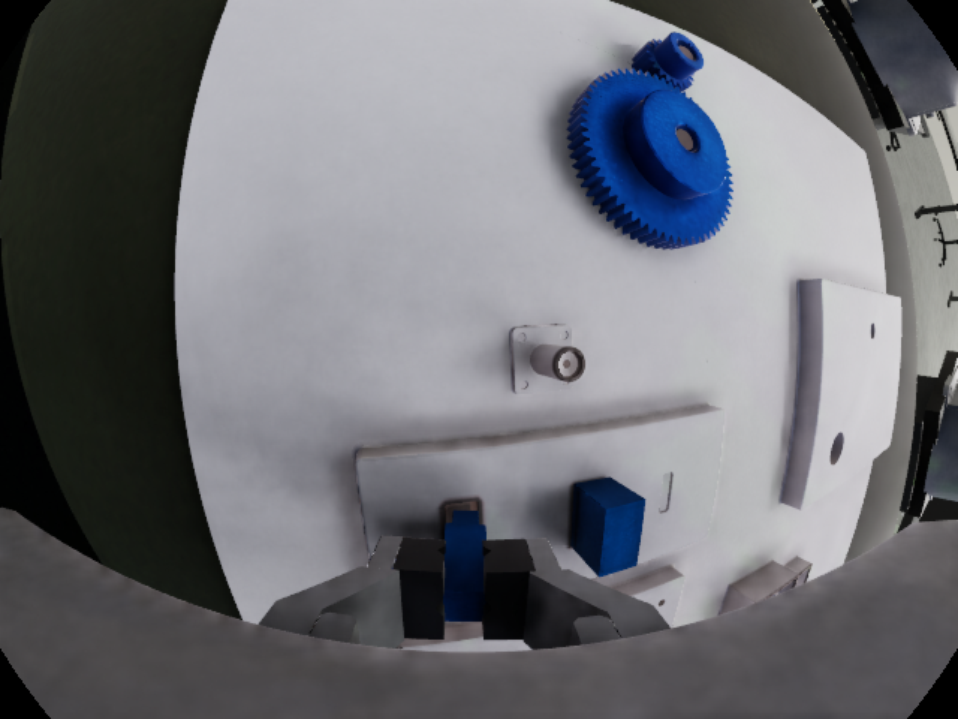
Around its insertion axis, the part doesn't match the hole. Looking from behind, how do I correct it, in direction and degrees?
Counter-clockwise by 3°
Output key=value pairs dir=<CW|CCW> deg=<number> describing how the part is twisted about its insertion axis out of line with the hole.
dir=CW deg=3
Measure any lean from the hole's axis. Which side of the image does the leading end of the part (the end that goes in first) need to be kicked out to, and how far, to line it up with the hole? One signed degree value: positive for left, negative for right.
12°
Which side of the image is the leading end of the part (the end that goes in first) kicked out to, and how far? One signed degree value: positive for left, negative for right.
-12°
